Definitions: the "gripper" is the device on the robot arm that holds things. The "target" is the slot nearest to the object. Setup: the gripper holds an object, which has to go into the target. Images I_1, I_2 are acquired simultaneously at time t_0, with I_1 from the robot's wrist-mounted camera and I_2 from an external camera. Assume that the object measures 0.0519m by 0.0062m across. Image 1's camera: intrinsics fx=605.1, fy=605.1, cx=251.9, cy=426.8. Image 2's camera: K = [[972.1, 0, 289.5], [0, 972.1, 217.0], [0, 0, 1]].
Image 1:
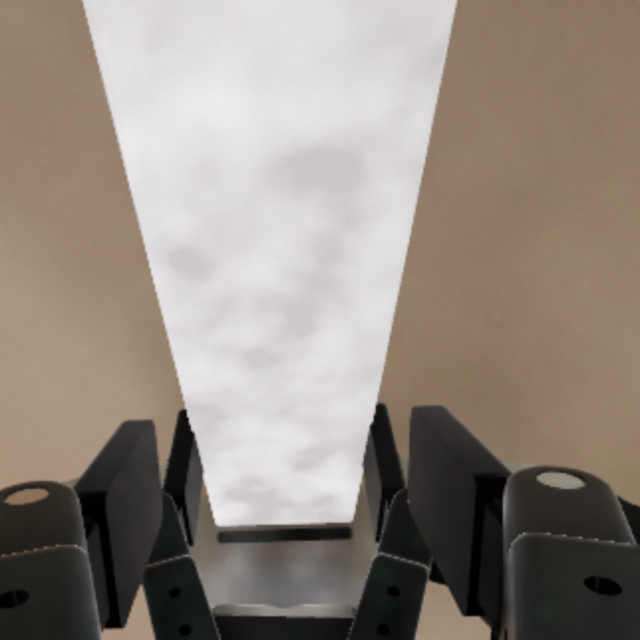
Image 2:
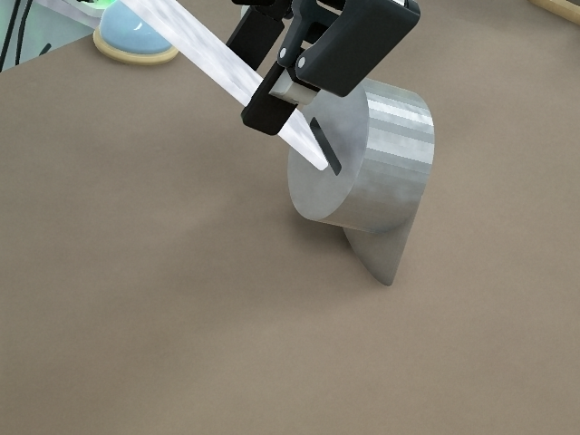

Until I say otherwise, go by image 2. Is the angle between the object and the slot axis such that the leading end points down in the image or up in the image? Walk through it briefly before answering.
Leading end at x=312, y=142
50 mm back along its center line: x=255, y=92
If it were straight, that would be at x=233, y=122
The difference has a component of 33.8 px up in the image
At about 1.88 px/mm, that's 33.8 / 1.88 = 18.0 mm
Its back end leans asin(18.0 / 50) = 21° that way, so its leading end points down in the image
Answer: Down

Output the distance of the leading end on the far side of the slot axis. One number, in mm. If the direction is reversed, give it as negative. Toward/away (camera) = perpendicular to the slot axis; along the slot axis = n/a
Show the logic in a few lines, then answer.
Image 2: leading end at x=312, y=142, slot at x=325, y=145
Image 1: leading end at x=283, y=518, slot at x=284, y=535
Let g be the gap along the axis, d the offset away from image 2's camera, and s the offset downward in image 2
s ≈ 0.2 mm
In image 2 it looks 7.3 mm out along the axis: 0.87 g + 0.49 d = 7.3
In image 1 it looks -0.1 mm across the axis (right is positive): 0.88 d - 0.48 s = -0.1
Solving: g = 8.4 mm, d = 0.0 mm
Answer: 0.0

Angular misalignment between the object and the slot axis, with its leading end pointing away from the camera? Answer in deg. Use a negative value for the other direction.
12

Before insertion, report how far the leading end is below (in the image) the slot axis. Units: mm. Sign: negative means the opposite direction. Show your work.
Leading end at x=312, y=142, slot at x=325, y=145
Gap along the axis ≈ 8.5 mm
Pushed straight in, it lands at x=325, y=145
Its miss has a component of 0.3 px down in the image
Scale that way ≈ 1.77 px/mm
Offset = 0.3 / 1.77 = 0.2 mm
Answer: 0.2

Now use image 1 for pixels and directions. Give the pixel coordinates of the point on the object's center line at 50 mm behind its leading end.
x=282, y=449

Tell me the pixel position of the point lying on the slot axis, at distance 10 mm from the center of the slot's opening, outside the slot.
x=284, y=515

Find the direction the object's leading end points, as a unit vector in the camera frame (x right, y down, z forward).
[0.05, 0.55, 0.83]

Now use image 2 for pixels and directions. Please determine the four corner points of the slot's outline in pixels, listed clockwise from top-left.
x=314, y=115, x=342, y=167, x=336, y=177, x=308, y=124

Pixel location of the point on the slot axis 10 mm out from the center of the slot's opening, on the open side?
x=309, y=141

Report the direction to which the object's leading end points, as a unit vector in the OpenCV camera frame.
[0.61, 0.48, 0.63]

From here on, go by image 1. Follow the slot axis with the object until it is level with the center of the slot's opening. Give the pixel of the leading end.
x=284, y=535
